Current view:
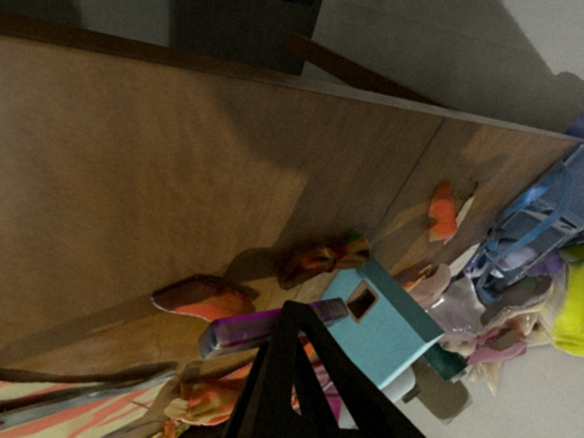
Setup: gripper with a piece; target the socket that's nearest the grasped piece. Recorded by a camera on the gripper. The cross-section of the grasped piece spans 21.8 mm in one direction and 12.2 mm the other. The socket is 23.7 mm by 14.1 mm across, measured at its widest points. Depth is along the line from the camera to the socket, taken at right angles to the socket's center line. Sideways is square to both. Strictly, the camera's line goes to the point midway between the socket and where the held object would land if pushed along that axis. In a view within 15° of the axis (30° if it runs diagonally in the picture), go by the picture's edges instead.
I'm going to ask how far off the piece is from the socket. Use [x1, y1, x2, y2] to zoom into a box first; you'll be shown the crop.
[210, 198, 450, 438]
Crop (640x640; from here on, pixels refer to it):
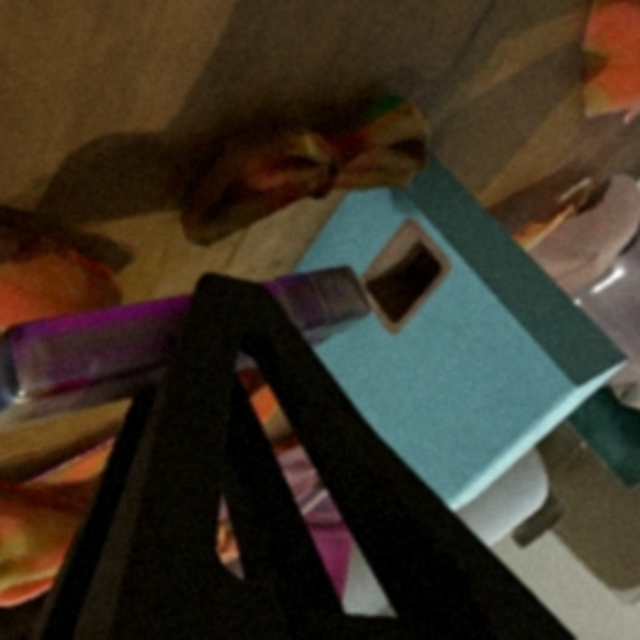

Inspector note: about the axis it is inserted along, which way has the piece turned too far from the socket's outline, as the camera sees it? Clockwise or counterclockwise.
clockwise

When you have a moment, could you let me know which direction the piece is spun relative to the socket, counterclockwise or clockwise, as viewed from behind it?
Clockwise

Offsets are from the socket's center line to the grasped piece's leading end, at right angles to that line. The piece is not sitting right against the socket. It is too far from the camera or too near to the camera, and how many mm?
Too near to the camera, by 2.8 mm.

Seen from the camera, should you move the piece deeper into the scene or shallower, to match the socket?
Deeper

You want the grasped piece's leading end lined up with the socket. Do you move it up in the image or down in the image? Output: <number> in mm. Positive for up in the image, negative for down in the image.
2.8

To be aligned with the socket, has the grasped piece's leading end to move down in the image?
no

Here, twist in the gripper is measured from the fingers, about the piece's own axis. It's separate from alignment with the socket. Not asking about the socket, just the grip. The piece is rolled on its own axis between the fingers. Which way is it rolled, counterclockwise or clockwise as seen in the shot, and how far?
Clockwise, 11°

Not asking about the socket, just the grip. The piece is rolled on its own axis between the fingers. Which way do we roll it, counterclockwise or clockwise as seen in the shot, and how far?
Counterclockwise, 11°

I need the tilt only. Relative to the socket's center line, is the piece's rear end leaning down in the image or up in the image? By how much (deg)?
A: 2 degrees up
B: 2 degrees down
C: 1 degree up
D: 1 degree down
A

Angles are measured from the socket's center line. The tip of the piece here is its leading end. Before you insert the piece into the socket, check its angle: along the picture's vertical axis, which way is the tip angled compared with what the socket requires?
Down

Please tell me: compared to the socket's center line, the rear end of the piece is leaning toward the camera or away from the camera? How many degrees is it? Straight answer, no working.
away, 1 degree

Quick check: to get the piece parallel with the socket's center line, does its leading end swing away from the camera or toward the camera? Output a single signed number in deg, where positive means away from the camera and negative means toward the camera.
1

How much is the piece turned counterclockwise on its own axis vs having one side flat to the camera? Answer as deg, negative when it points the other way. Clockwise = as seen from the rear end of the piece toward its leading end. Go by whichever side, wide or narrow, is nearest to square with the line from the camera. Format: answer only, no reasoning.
16
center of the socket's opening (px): (401, 276)
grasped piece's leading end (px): (336, 306)
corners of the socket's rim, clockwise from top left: (408, 225), (445, 268), (394, 327), (361, 284)
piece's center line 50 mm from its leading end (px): (155, 346)
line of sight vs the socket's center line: 38 degrees
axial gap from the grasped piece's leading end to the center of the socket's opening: 29.7 mm
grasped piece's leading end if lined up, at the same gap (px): (324, 296)
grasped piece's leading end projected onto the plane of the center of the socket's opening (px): (413, 285)
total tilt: 2 degrees
